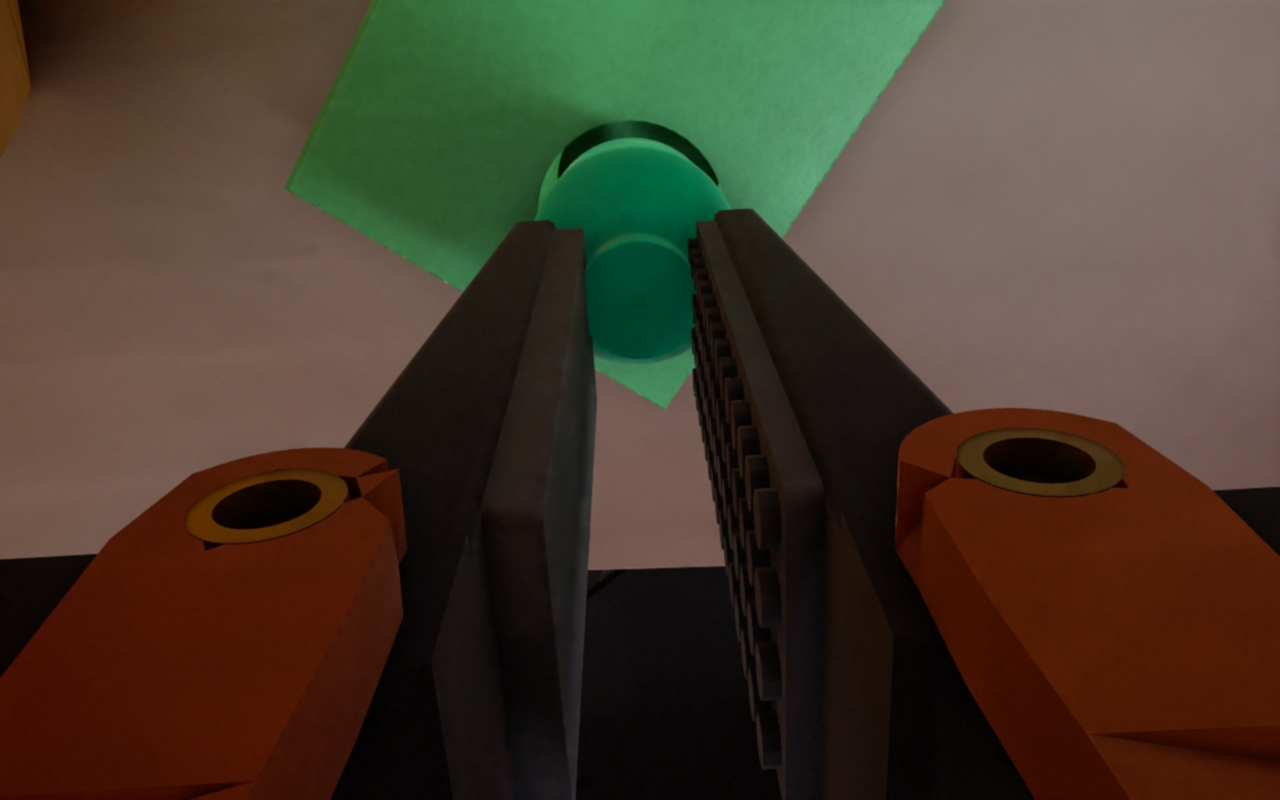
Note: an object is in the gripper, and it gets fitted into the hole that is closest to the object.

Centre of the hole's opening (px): (630, 216)
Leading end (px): (632, 223)
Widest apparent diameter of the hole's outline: 187 px
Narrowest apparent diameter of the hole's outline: 183 px
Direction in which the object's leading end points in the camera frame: [-0.03, -0.36, 0.93]
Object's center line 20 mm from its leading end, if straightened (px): (625, 260)
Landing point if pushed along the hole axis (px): (633, 219)
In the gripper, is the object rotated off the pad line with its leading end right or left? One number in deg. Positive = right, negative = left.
0
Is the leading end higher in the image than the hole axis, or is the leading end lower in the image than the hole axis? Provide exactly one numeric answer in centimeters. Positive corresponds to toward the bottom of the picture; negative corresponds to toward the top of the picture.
0.05
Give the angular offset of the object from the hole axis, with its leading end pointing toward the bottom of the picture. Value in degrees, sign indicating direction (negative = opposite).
2
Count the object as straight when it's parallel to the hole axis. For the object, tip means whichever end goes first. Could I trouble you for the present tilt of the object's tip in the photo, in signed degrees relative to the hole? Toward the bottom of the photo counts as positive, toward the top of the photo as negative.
+2°
